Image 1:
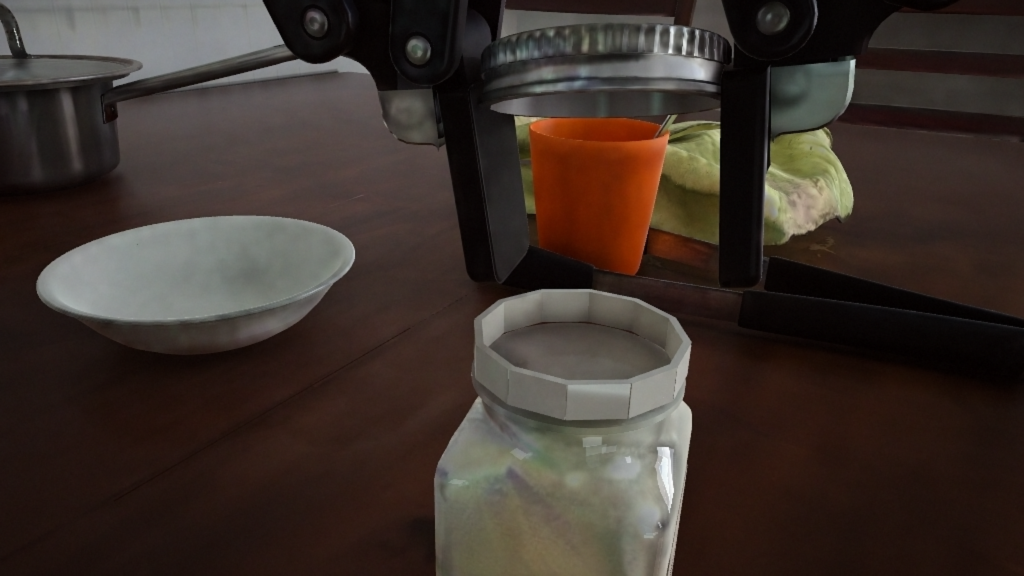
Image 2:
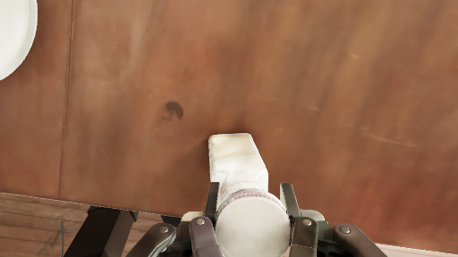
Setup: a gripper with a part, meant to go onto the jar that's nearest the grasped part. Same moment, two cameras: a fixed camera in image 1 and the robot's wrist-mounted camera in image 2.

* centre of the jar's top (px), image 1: (580, 330)
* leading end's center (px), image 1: (603, 108)
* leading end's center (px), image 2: (251, 225)
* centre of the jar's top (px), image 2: (245, 210)
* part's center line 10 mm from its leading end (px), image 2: (252, 233)
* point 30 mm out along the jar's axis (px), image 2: (252, 239)
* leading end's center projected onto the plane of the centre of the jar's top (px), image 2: (243, 192)
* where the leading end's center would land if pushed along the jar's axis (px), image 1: (590, 297)
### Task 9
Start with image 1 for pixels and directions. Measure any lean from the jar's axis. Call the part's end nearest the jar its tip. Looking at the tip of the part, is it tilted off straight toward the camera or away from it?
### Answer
Toward
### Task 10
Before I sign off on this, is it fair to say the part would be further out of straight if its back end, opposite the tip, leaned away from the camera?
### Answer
Yes
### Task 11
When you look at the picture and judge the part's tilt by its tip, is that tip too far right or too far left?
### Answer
The tip is too far right.
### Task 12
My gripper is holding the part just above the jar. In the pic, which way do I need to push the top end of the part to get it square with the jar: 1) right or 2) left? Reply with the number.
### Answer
1
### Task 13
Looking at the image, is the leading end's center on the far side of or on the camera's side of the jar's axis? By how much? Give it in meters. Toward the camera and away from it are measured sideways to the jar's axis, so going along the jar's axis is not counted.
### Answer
far side, 0.015 m
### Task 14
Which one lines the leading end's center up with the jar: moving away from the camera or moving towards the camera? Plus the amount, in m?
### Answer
towards, 0.015 m
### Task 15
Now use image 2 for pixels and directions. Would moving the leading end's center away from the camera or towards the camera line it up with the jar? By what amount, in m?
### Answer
away, 0.015 m
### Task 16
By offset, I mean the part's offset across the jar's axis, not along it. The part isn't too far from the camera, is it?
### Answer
No, it isn't.
